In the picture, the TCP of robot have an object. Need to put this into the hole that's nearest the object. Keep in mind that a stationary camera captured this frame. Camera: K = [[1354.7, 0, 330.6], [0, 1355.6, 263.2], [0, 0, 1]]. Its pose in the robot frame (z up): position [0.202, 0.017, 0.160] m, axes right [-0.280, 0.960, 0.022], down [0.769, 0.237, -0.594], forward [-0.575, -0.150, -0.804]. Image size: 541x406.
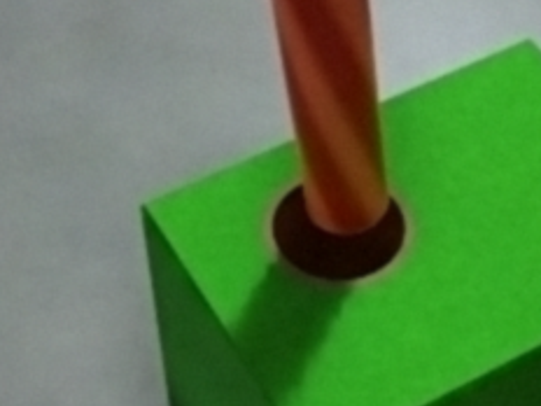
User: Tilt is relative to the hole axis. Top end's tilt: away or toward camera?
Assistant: away
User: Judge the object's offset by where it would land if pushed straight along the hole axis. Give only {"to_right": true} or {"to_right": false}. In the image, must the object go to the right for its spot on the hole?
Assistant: {"to_right": false}
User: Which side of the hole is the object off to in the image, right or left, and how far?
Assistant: Right, 0.8 mm
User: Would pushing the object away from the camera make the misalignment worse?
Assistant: Yes
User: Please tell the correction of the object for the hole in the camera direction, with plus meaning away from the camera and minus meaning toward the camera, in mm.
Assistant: -2.2 mm
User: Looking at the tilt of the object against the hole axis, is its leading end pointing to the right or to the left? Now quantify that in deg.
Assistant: right, 7 degrees
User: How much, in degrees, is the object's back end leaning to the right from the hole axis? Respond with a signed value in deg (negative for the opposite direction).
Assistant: -7
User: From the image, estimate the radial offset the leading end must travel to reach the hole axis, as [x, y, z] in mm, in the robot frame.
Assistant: [2.3, -0.3, 0.0]
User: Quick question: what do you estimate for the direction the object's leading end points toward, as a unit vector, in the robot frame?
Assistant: [0.02, 0.13, -0.99]
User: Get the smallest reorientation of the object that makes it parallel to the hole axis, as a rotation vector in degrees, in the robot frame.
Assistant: [-8, 1, 0]
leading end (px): [347, 204]
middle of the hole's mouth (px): [338, 226]
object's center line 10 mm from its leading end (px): [338, 136]
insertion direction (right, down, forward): [-0.02, 0.59, 0.80]
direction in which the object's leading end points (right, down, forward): [0.10, 0.64, 0.76]
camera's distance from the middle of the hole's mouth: 14.0 cm
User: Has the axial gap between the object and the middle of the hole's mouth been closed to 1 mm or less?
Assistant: yes
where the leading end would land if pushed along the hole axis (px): [347, 210]
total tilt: 8 degrees
